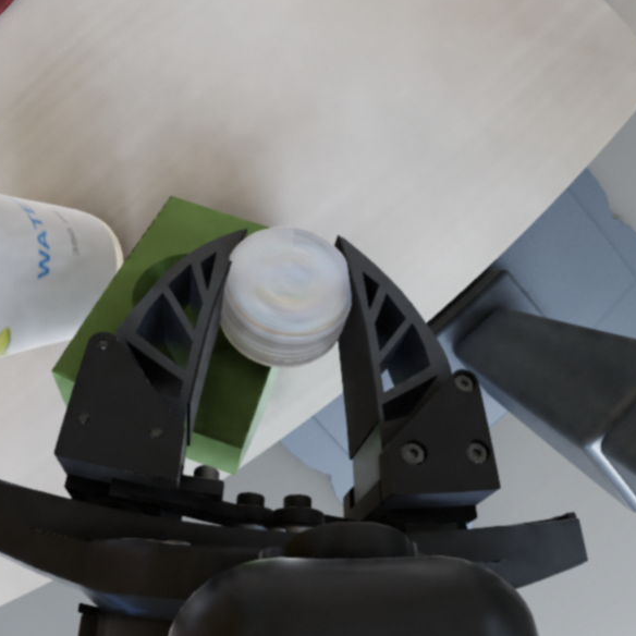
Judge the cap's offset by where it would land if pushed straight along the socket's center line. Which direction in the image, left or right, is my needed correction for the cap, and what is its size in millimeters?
Left, 28.7 mm

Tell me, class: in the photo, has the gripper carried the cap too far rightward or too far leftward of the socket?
It has carried it too far rightward.

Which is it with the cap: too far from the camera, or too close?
Too close to the camera, 6.9 mm.

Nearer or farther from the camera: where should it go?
farther

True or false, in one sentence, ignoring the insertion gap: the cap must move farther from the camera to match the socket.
True, it must move farther from the camera.

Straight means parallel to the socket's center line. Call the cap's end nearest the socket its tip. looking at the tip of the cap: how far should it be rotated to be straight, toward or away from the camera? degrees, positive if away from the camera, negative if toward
-10°

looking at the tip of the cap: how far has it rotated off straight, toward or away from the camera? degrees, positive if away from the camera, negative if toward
+10°
